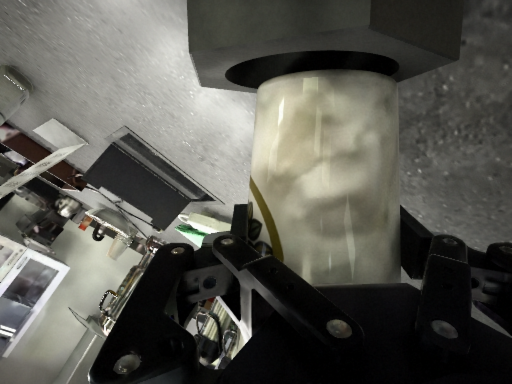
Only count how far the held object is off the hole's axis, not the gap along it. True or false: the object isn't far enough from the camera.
False
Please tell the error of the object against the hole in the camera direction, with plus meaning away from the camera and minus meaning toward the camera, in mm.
+10 mm
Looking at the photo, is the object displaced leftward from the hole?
No
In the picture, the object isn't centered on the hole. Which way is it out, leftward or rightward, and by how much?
Rightward, 8 mm
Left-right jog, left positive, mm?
8 mm
